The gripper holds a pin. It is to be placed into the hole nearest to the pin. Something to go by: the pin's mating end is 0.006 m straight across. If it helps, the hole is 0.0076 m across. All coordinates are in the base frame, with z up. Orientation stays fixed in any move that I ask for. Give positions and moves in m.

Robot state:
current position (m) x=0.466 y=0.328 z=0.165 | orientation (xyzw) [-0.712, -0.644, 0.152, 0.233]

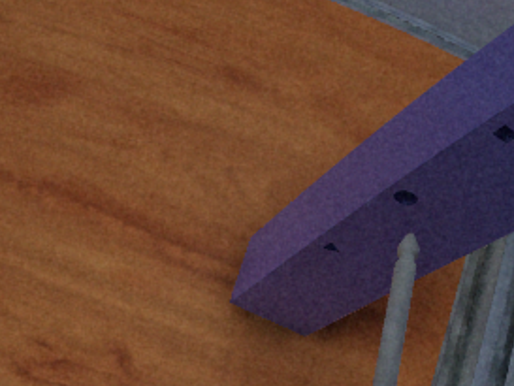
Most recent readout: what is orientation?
[-0.712, -0.644, 0.152, 0.233]
